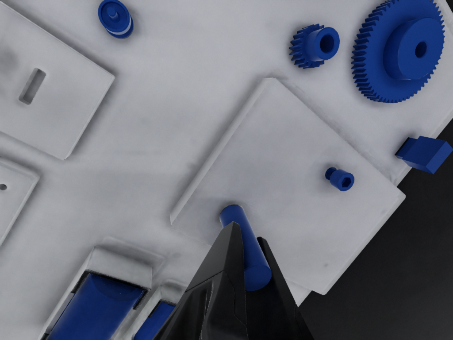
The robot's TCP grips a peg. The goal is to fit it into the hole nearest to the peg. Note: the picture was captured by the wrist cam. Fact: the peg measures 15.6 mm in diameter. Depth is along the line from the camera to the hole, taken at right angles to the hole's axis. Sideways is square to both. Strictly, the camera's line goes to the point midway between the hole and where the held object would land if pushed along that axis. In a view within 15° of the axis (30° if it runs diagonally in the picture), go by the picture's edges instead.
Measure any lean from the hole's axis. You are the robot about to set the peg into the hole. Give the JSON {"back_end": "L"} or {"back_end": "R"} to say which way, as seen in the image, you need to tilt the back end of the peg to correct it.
{"back_end": "R"}
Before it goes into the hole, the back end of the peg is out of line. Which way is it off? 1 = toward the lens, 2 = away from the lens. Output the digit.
2
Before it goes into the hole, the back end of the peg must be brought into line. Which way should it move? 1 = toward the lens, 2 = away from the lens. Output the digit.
1
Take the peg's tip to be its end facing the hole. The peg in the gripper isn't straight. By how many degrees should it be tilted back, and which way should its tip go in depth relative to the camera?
2°, tip away from the camera
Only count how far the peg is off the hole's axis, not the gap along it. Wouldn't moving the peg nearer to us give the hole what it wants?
No
